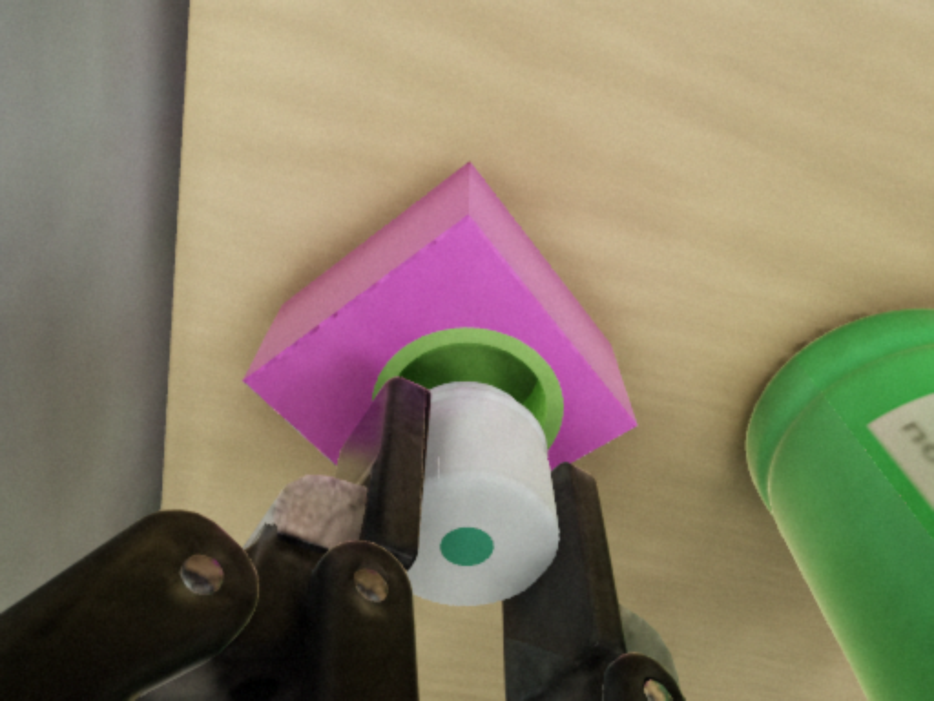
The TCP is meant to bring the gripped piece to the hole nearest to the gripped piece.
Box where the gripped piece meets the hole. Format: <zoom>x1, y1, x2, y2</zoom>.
<zoom>330, 270, 630, 570</zoom>
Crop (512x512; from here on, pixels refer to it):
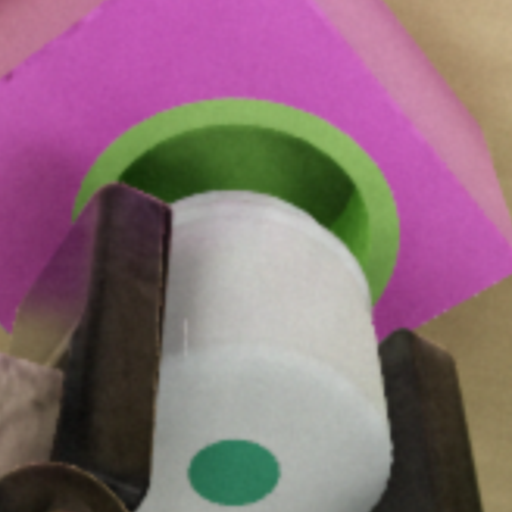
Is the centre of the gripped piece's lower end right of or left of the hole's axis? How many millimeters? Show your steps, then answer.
Leading end at x=230, y=283, hole at x=234, y=242
Gap along the axis ≈ 4.9 mm
Pushed straight in, it lands at x=230, y=258
Its miss has a component of 3.9 px left
Scale that way ≈ 8.6 px/mm
Offset = 3.9 / 8.6 = 0.5 mm
Answer: 0.5 mm left
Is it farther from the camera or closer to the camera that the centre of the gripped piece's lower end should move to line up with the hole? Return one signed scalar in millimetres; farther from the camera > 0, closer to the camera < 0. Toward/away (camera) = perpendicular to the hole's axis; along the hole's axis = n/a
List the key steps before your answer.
Leading end at x=230, y=283, hole at x=234, y=242
Gap along the axis ≈ 4.9 mm
Pushed straight in, it lands at x=230, y=258
Its miss has a component of 16.0 px farther from the camera
Scale that way ≈ 7.01 px/mm
Offset = 16.0 / 7.01 = 2.3 mm
Answer: -2.3
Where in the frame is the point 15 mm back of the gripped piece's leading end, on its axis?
x=232, y=373
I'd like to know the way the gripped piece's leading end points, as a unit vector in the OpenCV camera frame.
[-0.02, -0.51, 0.86]
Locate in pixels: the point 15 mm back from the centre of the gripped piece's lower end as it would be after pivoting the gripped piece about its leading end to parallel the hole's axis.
x=228, y=372
